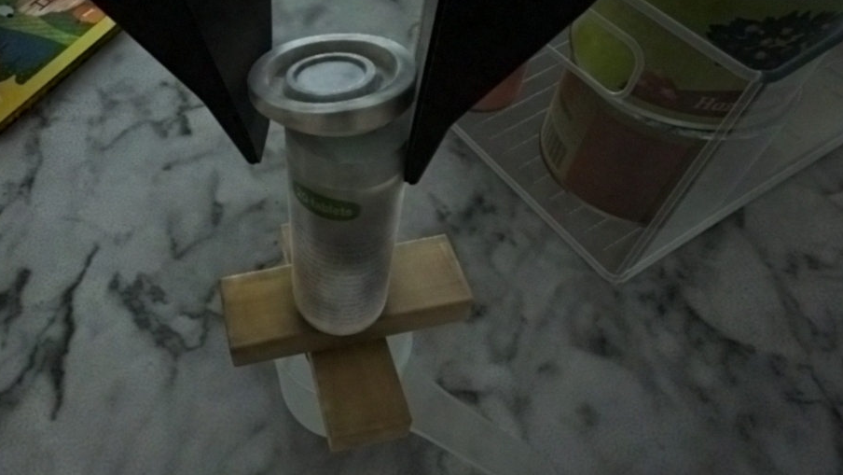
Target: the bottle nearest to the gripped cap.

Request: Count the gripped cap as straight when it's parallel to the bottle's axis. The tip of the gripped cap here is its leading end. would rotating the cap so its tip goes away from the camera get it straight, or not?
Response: yes
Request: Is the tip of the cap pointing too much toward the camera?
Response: Yes
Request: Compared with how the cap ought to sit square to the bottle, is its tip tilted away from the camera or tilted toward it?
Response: Toward it
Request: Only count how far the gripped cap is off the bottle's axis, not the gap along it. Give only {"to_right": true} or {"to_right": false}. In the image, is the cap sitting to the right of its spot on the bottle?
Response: {"to_right": false}
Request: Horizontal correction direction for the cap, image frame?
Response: right
